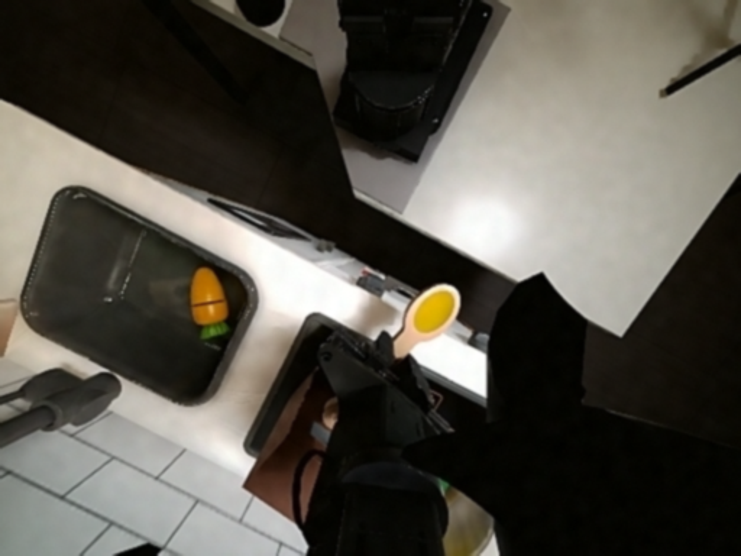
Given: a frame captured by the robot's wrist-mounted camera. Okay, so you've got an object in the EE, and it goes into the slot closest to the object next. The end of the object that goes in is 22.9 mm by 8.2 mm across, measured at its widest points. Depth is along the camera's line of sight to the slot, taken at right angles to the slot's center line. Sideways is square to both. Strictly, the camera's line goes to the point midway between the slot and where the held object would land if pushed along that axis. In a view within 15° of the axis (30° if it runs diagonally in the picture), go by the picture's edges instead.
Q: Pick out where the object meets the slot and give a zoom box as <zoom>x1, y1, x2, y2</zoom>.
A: <zoom>250, 340, 400, 490</zoom>
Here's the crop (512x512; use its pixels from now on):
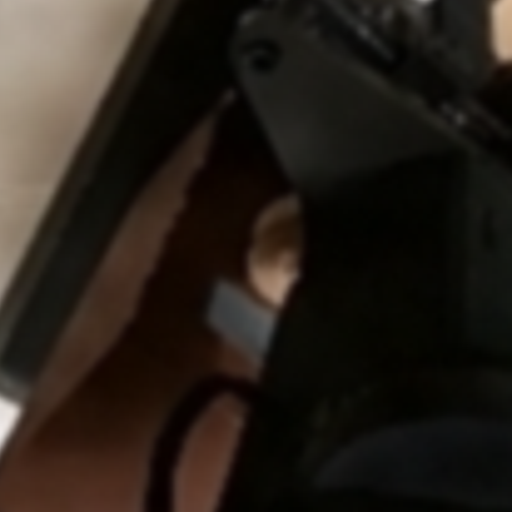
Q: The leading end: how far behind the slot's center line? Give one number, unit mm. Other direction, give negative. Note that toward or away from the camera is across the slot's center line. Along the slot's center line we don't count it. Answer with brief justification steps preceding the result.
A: Leading end at x=266, y=284, slot at x=258, y=332
Gap along the axis ≈ 1.8 mm
Pushed straight in, it lands at x=261, y=289
Its miss has a component of 28.2 px away from the viewer
Scale that way ≈ 3.19 px/mm
Offset = 28.2 / 3.19 = 8.8 mm
Answer: 8.8
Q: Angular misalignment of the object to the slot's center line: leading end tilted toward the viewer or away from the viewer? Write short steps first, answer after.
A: If it were straight, the object would be seen about 52° from end-on
It's seen about 58° from end-on
Its tail end leans 58 - 52 = 6° away from the viewer, so its leading end points toward the viewer
Answer: Toward
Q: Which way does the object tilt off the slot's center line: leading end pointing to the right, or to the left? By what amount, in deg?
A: 0 degrees
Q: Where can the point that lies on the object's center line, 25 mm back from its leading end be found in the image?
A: x=336, y=208
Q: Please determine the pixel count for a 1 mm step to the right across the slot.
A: 4.8
